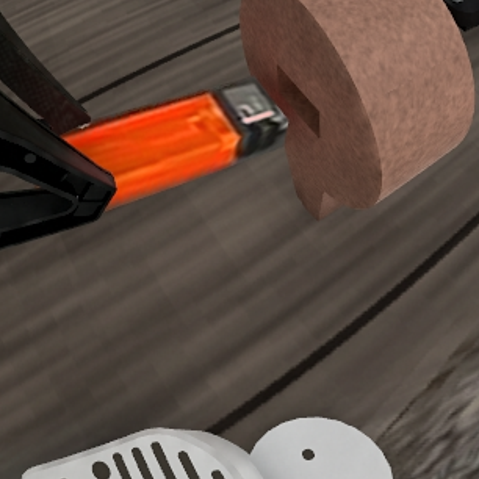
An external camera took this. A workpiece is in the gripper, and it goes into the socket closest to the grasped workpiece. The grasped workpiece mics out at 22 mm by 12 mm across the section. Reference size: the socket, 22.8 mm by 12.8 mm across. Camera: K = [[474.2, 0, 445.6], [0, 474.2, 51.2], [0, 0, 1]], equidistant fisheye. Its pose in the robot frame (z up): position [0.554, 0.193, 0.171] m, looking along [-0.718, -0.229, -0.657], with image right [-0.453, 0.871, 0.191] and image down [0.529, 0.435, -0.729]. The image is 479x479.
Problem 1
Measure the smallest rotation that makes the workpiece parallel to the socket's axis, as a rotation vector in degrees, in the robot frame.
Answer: [4, 13, 1]

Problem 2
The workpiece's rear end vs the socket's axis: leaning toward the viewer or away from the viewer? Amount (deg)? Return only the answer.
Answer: Toward, 10°

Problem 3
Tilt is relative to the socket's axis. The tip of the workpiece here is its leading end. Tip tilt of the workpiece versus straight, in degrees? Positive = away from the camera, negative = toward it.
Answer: +10°

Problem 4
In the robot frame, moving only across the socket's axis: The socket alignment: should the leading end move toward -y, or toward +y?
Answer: +y

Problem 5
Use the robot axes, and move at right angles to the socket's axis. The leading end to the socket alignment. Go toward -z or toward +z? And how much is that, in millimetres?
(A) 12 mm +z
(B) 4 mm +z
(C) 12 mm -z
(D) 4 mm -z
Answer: A

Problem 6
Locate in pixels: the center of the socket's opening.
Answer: [297, 101]

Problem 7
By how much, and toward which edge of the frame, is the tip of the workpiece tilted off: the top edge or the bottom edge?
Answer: 9° toward the bottom edge

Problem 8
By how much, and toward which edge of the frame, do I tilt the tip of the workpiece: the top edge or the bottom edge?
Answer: 9° toward the top edge

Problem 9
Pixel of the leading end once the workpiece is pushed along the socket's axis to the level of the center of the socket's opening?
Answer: [281, 104]

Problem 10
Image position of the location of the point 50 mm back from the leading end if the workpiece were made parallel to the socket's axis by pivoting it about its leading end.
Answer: [131, 182]

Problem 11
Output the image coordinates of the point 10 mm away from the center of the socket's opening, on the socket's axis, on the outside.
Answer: [269, 116]

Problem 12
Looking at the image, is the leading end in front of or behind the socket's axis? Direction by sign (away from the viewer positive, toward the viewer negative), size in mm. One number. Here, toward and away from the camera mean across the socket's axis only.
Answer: 16

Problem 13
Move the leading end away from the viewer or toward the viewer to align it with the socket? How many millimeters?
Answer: Toward, 16 mm

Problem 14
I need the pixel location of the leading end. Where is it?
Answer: [268, 110]

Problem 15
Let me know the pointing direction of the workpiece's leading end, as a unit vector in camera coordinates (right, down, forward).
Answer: [0.63, -0.20, 0.75]

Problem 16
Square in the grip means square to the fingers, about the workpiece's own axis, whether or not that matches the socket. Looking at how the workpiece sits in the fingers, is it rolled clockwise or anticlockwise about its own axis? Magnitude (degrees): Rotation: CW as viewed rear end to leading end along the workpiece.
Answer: 0°

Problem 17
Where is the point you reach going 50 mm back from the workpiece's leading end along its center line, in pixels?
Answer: [122, 156]
